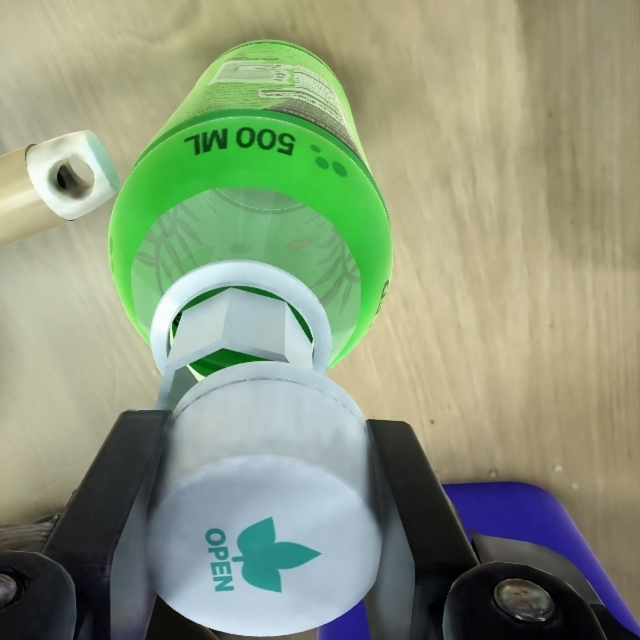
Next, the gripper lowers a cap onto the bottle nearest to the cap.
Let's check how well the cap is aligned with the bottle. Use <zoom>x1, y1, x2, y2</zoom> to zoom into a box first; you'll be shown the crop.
<zoom>80, 270, 450, 640</zoom>
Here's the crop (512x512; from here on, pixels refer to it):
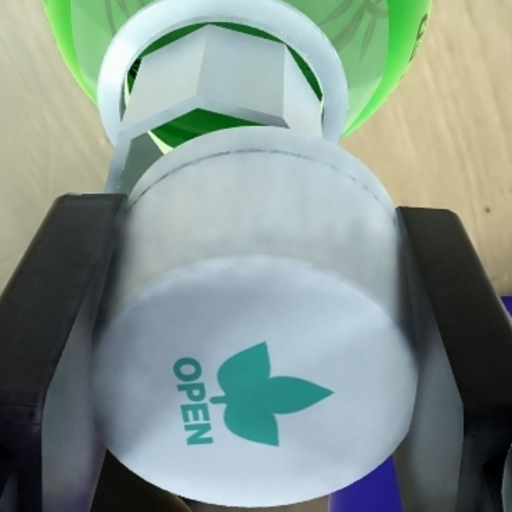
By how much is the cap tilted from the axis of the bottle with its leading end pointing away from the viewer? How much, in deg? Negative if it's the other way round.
1
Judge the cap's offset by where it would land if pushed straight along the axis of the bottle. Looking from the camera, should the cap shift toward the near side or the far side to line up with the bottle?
Near side
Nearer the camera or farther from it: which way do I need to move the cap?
Nearer the camera.
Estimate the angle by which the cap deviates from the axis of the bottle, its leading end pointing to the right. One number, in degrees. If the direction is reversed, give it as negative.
0
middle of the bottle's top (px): [211, 191]
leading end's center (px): [261, 244]
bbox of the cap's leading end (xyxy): [120, 124, 400, 349]
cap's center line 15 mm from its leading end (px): [255, 348]
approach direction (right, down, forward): [-0.03, -0.48, 0.88]
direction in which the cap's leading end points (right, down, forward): [-0.03, -0.46, 0.89]
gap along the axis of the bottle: 0.0063 m
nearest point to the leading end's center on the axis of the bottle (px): [206, 227]
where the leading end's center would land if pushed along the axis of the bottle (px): [263, 208]
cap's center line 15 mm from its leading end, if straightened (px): [255, 351]
